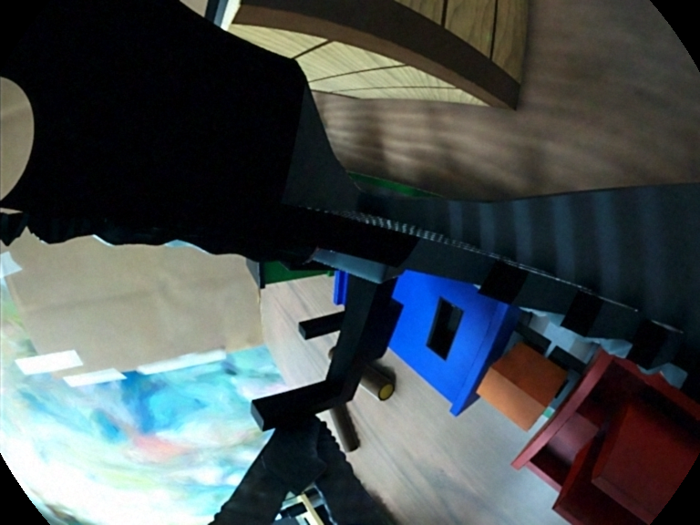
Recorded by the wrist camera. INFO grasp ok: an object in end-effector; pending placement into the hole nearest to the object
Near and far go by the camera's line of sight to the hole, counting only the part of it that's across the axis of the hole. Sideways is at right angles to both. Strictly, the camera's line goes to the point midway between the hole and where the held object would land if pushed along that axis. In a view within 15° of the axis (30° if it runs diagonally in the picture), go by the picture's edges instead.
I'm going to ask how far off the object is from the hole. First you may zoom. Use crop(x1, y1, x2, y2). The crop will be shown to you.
crop(240, 170, 530, 460)
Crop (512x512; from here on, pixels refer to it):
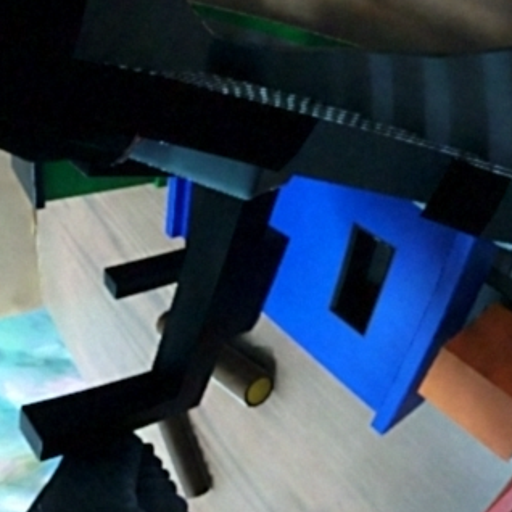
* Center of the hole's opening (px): (359, 282)
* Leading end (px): (261, 273)
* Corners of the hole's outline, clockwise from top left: (355, 227), (391, 250), (362, 332), (332, 308)
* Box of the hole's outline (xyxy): [332, 227, 391, 332]
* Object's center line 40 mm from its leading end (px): (64, 313)
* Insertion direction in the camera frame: [0.84, -0.14, 0.52]
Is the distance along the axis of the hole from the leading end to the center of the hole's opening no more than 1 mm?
No
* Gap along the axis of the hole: 23.7 mm
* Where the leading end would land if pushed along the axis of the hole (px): (345, 242)
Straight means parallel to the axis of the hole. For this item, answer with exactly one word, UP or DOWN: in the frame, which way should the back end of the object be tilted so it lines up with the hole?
DOWN
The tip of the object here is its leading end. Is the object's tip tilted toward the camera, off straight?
No.
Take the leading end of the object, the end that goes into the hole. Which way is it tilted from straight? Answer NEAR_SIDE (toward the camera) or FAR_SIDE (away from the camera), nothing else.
FAR_SIDE
